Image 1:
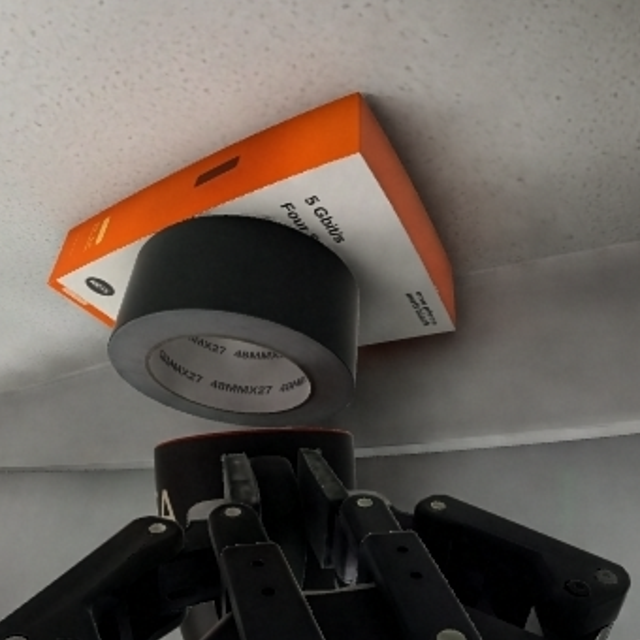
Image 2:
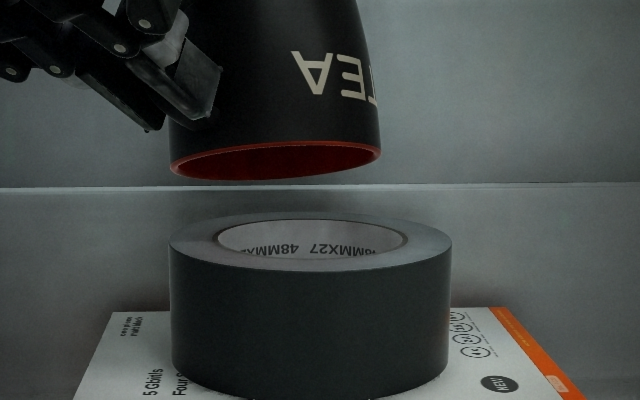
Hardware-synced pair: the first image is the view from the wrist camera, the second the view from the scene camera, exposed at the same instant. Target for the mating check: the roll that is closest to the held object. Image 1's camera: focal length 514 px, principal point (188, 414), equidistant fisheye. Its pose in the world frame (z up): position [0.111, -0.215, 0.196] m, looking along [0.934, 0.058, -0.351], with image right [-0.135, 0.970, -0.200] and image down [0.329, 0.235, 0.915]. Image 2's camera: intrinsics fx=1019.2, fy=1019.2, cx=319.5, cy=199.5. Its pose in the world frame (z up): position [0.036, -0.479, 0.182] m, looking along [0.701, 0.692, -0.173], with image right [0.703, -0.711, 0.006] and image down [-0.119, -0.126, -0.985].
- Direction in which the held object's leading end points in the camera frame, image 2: [0.08, 0.99, -0.12]
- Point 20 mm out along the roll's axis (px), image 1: (221, 419)
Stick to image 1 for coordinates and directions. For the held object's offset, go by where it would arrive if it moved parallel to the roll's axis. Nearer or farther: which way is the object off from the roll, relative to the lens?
Nearer
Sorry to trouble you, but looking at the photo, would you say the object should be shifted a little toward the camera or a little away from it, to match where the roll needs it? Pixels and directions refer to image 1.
away
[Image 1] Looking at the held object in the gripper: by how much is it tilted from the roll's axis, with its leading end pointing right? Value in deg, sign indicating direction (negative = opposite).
-14
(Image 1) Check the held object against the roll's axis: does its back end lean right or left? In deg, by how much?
14° right
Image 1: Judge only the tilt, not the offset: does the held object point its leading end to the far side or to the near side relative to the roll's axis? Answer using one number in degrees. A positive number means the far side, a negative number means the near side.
-11
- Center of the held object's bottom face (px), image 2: (276, 164)
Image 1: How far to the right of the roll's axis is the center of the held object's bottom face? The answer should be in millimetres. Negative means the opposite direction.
16
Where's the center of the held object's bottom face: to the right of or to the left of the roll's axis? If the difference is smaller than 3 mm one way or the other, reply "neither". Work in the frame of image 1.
Right
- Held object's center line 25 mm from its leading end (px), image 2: (272, 105)
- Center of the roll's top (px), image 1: (228, 380)
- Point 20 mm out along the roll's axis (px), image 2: (310, 189)
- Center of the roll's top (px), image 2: (310, 236)
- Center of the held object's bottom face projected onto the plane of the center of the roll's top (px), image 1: (263, 384)
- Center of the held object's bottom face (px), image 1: (253, 443)
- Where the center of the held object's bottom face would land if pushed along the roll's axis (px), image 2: (276, 233)
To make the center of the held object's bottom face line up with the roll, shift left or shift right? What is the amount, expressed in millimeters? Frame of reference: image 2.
14 mm right
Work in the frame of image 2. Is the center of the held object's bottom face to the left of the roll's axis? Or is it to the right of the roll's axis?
Left
